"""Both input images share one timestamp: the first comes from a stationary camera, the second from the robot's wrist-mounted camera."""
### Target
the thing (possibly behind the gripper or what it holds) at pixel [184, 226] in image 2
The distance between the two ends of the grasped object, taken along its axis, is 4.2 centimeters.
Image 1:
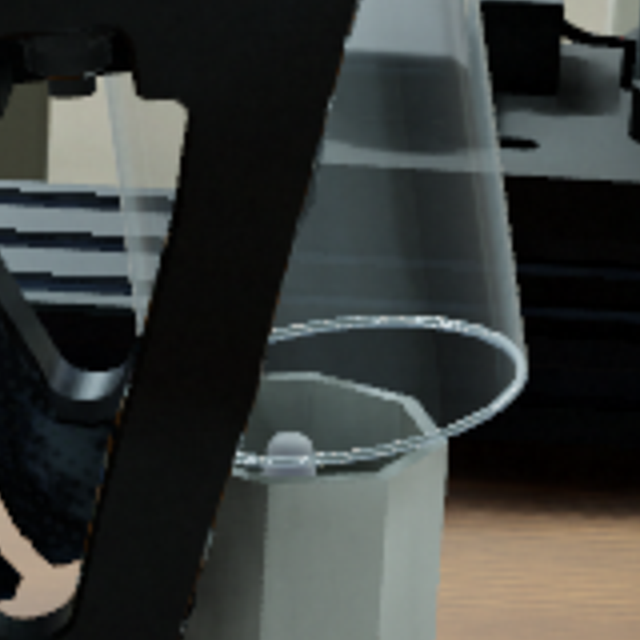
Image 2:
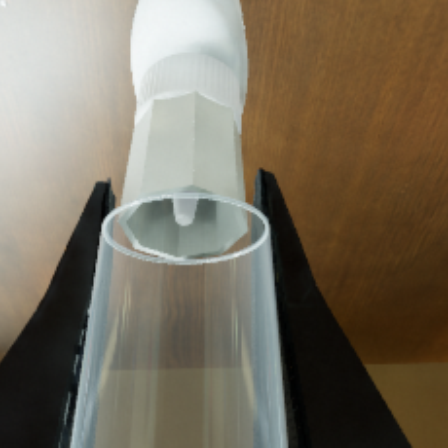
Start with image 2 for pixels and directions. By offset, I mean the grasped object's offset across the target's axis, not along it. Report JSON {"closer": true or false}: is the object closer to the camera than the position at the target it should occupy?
{"closer": true}

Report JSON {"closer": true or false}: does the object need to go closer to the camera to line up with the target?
{"closer": false}

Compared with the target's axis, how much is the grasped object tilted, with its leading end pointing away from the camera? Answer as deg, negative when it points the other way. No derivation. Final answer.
-10

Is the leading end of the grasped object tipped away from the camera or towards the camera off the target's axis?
Towards
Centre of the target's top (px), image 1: [292, 426]
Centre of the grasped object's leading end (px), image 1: [338, 392]
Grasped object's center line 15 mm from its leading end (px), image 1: [315, 219]
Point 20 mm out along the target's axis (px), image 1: [305, 195]
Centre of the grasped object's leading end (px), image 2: [186, 231]
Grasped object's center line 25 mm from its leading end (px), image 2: [182, 393]
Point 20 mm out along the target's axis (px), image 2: [179, 333]
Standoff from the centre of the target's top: 3.5 mm
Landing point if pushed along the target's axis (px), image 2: [187, 215]
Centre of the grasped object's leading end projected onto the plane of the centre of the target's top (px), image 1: [336, 432]

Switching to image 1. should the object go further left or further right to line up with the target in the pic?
further left

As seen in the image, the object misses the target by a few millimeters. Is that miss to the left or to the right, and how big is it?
To the right, 3.6 mm
